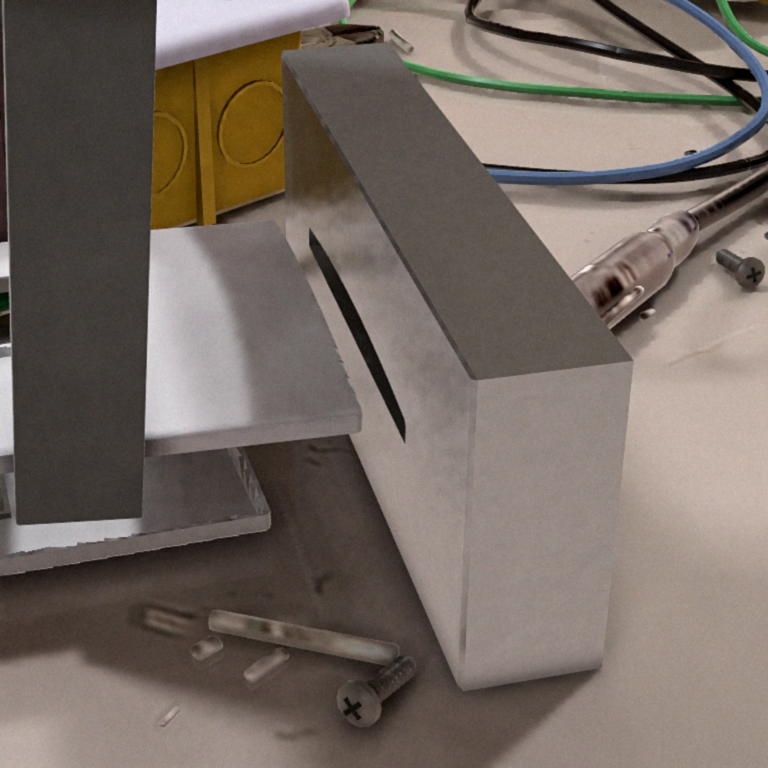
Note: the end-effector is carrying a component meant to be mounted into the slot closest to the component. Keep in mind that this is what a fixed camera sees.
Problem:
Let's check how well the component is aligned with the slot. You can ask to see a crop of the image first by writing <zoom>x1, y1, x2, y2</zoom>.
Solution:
<zoom>110, 100, 540, 530</zoom>
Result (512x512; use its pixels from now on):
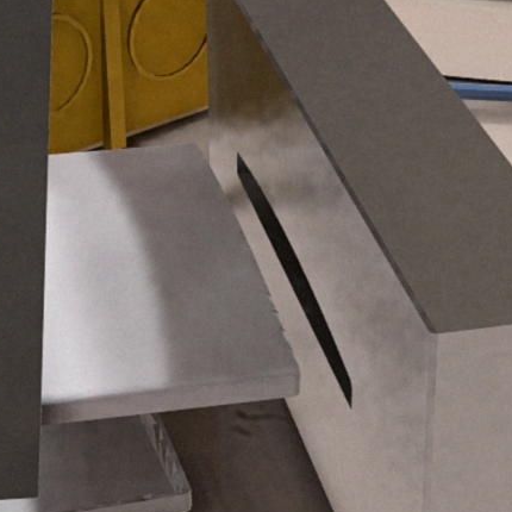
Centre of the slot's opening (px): (288, 259)
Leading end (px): (244, 248)
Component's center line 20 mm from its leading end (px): (121, 259)
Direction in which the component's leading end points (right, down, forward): [0.97, -0.10, 0.22]
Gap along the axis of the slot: 8 mm
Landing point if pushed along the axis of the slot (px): (290, 242)

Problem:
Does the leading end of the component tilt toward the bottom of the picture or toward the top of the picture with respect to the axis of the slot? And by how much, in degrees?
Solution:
1 degree down

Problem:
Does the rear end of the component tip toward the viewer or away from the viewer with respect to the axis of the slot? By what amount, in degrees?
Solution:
0 degrees

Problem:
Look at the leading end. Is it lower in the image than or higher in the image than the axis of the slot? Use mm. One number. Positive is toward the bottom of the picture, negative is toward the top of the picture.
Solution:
-3

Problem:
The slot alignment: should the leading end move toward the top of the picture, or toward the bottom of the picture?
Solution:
Down
